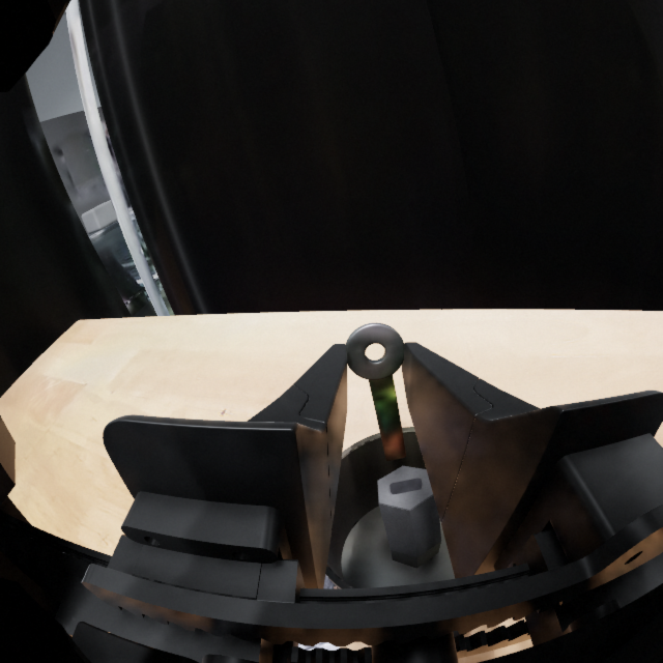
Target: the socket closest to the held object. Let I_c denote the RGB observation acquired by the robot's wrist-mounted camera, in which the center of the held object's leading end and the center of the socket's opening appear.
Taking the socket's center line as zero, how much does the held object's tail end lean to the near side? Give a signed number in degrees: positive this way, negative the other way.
+1
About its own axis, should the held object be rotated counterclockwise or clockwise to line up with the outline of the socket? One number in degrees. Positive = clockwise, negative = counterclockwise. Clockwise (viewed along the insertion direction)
+4
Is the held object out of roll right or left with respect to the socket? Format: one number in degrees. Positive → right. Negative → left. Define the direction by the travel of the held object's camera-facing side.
+4
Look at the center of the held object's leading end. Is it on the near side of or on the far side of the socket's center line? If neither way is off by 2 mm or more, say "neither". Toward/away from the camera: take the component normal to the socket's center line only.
near side
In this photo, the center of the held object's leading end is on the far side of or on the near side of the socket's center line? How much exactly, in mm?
near side, 2.6 mm
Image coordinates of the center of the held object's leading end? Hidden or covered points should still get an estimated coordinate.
[396, 459]
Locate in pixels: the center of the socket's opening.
[406, 486]
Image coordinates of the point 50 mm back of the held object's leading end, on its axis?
[372, 340]
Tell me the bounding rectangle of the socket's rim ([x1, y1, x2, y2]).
[389, 478, 422, 494]
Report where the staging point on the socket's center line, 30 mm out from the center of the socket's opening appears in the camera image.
[395, 430]
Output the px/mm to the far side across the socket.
1.6
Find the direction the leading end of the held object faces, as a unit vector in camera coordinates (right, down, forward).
[0.24, 0.92, 0.30]
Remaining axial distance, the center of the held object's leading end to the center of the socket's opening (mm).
18.3 mm
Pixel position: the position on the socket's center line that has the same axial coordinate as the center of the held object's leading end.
[400, 454]
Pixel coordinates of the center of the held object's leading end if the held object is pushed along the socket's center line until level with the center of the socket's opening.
[402, 491]
